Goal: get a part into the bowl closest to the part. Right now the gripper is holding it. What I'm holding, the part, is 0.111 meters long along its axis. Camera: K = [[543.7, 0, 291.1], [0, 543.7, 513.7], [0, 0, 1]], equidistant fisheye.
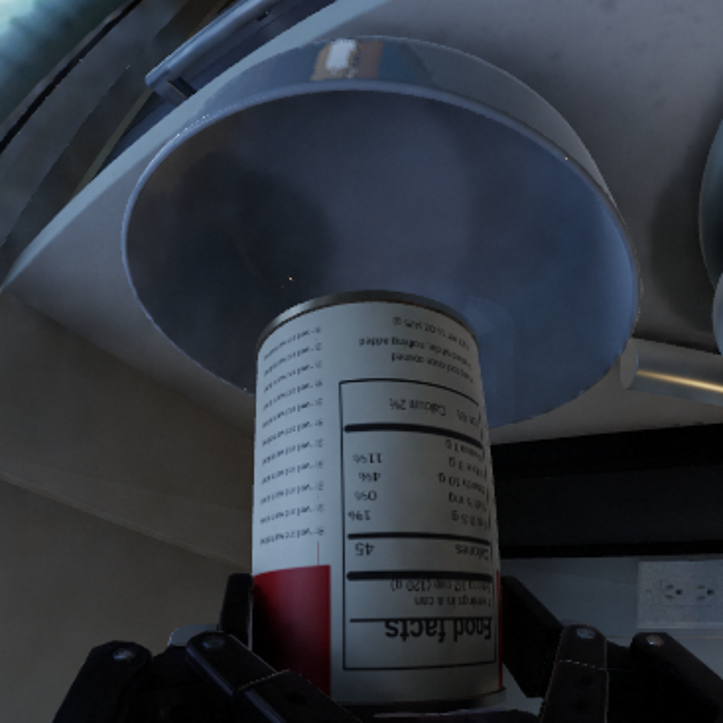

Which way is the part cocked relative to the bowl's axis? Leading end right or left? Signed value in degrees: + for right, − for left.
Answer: -10

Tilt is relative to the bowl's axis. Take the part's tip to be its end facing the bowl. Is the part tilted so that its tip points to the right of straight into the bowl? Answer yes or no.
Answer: no
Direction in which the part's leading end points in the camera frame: [0.01, -0.97, 0.23]
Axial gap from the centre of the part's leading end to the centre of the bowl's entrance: 13 mm
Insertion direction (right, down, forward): [0.18, -0.94, 0.28]
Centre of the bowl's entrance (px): (374, 314)

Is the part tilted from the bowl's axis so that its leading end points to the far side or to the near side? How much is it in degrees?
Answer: Near side, 4°

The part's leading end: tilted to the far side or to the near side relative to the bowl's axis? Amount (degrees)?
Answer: Near side, 4°
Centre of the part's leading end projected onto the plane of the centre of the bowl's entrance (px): (371, 327)

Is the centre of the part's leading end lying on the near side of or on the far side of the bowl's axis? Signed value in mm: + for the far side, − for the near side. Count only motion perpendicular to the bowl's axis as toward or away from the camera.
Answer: 7
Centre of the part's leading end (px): (367, 356)
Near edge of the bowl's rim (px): (402, 90)
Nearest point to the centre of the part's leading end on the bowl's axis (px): (370, 343)
